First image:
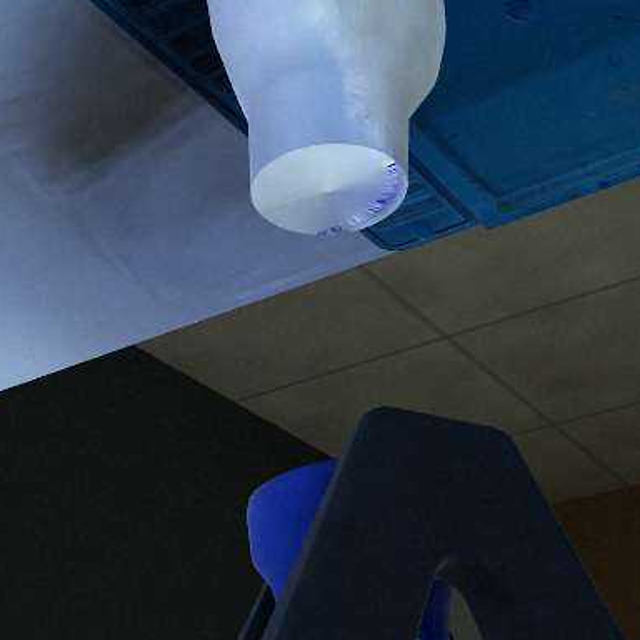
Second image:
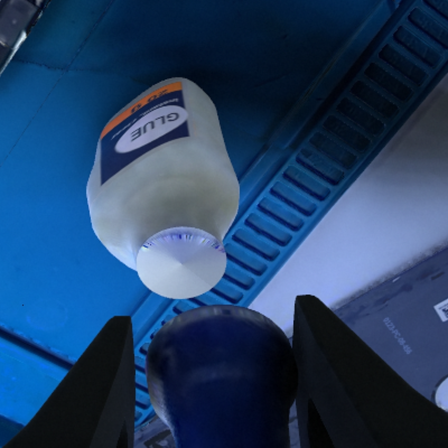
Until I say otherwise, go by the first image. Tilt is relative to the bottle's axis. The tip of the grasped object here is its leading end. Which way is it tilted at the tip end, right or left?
left
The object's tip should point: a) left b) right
b
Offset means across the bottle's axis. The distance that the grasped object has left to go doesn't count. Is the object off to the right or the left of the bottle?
It's off to the right.
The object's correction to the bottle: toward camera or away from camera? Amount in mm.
Toward camera, 5.2 mm.
